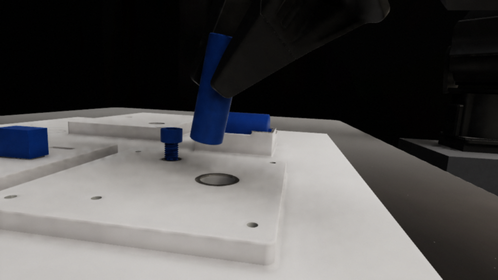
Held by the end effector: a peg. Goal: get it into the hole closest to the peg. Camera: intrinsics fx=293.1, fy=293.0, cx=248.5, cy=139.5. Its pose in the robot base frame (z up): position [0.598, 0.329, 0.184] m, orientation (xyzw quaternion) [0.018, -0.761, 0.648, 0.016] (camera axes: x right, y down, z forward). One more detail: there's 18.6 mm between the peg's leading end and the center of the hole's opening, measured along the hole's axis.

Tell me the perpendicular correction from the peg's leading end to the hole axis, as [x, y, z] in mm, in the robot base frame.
[-6.6, 3.4, 0.0]
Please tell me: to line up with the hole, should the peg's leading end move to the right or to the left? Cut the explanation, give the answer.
Right
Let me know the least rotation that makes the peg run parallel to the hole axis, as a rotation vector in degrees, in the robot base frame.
[5, 10, 0]
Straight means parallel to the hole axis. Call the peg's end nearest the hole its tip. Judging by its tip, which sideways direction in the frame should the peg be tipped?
Right
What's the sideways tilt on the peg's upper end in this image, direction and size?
Right, 10°
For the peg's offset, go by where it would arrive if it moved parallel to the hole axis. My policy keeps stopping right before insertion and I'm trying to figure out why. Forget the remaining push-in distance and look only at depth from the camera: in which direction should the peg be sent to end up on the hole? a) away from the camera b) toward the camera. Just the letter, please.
b
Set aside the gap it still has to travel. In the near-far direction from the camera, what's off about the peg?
It's too far from the camera.
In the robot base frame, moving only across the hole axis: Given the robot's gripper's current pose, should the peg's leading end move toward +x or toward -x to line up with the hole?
-x
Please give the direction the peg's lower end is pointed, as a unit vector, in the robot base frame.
[0.18, -0.08, -0.98]
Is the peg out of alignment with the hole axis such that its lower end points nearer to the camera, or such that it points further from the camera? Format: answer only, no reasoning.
Further
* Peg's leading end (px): [206, 139]
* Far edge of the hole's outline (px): [217, 174]
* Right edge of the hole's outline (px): [235, 179]
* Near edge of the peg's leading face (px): [205, 144]
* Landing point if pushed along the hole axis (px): [205, 176]
